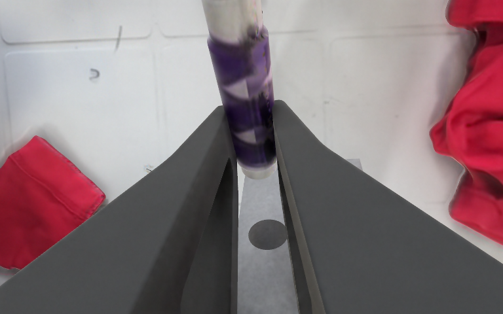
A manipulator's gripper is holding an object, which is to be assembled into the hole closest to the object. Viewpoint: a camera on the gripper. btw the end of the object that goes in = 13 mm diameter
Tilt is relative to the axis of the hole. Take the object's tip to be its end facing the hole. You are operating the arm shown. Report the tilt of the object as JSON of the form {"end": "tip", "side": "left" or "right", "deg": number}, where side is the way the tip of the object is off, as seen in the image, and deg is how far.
{"end": "tip", "side": "right", "deg": 2}

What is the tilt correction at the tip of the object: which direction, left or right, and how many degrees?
Left, 2°

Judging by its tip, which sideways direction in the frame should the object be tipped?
Left

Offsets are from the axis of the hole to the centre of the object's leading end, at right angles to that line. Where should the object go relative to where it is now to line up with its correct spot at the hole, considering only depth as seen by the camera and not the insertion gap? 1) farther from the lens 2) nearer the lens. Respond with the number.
2

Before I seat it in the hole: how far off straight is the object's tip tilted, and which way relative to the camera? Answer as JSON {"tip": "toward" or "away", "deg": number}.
{"tip": "away", "deg": 16}

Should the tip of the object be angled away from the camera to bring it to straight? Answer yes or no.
no
